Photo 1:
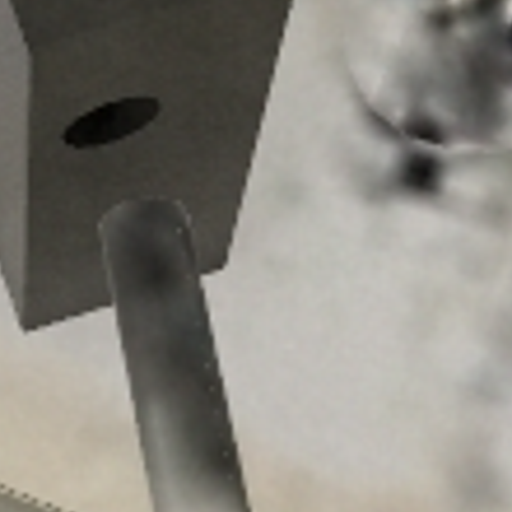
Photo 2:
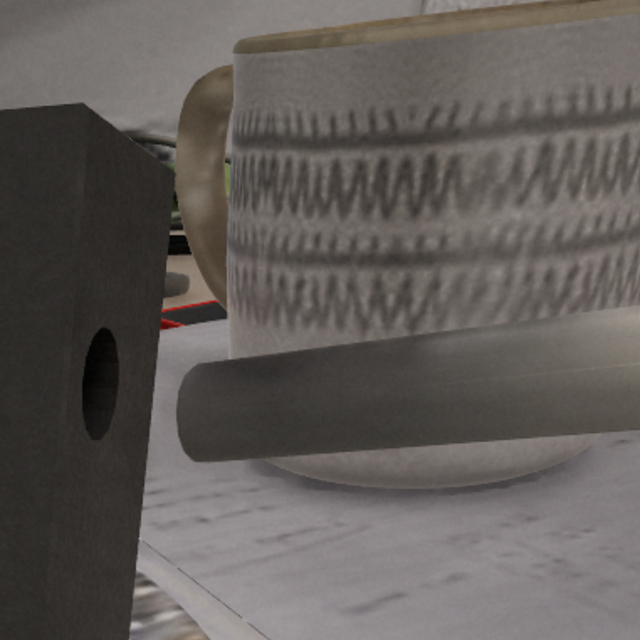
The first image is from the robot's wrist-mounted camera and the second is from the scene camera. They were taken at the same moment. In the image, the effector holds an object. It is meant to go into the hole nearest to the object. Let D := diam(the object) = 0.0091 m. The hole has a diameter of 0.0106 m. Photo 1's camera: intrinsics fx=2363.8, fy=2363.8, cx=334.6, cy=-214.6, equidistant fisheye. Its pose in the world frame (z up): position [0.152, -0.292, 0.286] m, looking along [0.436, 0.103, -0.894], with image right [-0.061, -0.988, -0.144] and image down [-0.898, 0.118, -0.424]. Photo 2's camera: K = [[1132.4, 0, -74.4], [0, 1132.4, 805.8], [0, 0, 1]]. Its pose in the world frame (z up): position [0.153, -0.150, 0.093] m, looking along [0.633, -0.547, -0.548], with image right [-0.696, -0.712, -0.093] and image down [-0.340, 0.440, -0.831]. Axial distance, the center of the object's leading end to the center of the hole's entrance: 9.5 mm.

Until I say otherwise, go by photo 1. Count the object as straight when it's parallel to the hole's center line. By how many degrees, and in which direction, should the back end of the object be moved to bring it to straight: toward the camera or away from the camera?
8.7°, away from the camera
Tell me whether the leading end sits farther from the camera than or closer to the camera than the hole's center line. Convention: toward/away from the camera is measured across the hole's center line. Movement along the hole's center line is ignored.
farther
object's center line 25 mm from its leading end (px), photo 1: (188, 442)
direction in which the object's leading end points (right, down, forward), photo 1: [-0.21, -0.78, 0.59]
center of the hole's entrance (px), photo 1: (112, 122)
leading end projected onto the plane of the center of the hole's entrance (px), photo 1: (110, 132)
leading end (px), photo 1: (142, 214)
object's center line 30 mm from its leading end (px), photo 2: (544, 378)
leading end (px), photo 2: (193, 415)
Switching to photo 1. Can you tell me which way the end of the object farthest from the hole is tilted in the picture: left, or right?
Left
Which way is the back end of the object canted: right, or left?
It's canted left.
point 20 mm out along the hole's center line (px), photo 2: (310, 390)
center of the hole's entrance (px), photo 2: (101, 385)
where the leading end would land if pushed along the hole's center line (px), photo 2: (98, 411)
